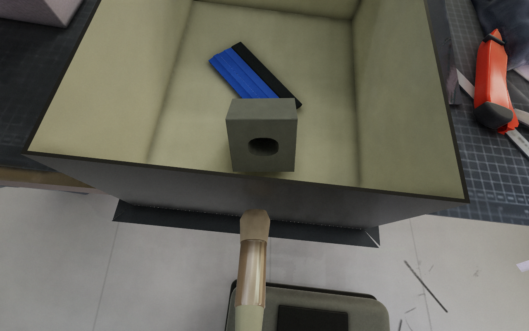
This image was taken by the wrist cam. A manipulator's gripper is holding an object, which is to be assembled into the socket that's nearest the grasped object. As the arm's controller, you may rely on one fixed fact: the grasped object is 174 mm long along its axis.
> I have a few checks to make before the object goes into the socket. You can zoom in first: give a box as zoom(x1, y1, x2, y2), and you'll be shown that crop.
zoom(160, 61, 430, 331)
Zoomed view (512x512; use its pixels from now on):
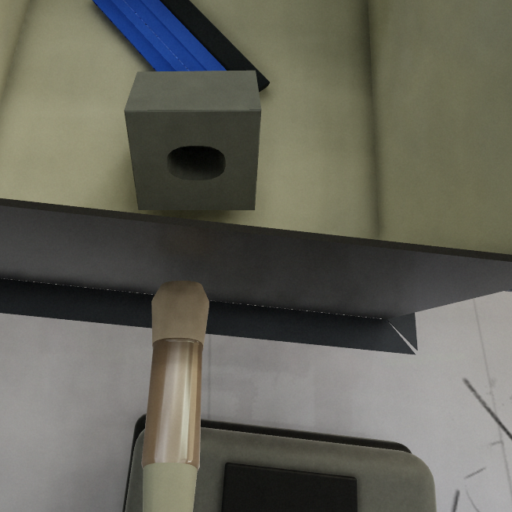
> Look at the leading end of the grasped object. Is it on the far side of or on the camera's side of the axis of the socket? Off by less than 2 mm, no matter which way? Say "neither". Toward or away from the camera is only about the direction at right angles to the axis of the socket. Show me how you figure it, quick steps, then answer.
Leading end at (181, 287), socket at (196, 163)
Gap along the axis ≈ 54.0 mm
Pushed straight in, it lands at (190, 177)
Its miss has a component of 13.9 px away from the camera
Scale that way ≈ 2.17 px/mm
Offset = 13.9 / 2.17 = 6.4 mm
Answer: Far side
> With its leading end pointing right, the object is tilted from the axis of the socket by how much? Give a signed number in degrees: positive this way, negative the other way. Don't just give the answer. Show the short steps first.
Leading end at (181, 287)
50 mm back along its center line: (169, 475)
If it were straight, that would be at (165, 477)
The difference has a component of 4.1 px right
At about 4.91 px/mm, that's 4.1 / 4.91 = 0.8 mm
Its rear end leans asin(0.8 / 50) = 1° that way, so its leading end points left
Answer: -1
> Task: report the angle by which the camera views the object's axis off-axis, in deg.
49°
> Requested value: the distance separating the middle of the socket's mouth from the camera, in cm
17.1 cm
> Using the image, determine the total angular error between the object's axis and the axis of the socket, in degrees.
1°
